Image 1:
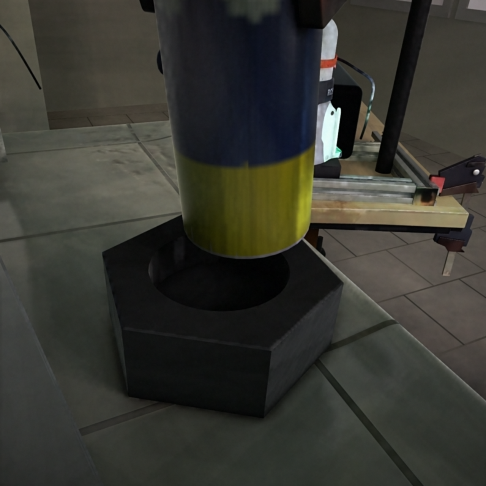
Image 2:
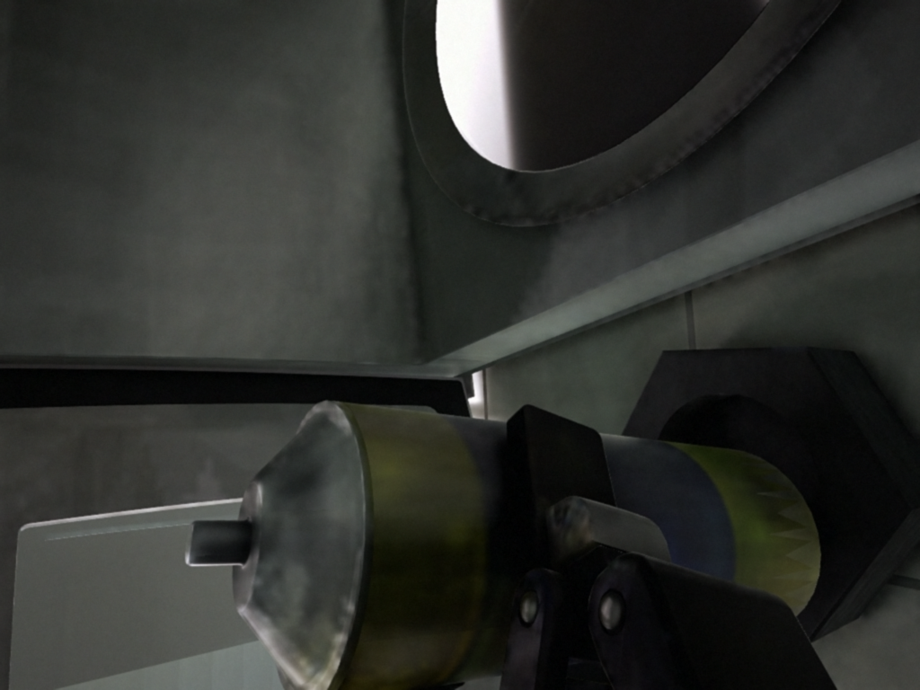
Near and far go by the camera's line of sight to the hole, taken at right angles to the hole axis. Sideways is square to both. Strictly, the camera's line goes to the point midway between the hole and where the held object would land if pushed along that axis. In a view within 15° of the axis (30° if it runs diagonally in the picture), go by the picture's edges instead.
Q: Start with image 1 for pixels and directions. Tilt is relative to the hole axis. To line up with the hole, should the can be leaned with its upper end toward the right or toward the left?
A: Its upper end should be leaned toward the right.
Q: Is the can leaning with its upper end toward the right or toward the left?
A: Its upper end is leaning toward the left.
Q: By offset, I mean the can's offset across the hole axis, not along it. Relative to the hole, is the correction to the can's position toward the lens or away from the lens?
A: Toward the lens
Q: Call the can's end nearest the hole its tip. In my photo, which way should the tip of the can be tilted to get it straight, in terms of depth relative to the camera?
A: Toward the camera
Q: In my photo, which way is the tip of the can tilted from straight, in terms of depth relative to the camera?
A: Away from the camera
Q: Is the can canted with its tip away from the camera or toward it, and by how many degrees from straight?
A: Tip away from the camera, 5.4°
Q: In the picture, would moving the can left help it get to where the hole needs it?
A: Yes
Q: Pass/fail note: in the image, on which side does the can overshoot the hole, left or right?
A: Right
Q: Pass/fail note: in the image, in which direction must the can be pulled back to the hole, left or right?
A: Left
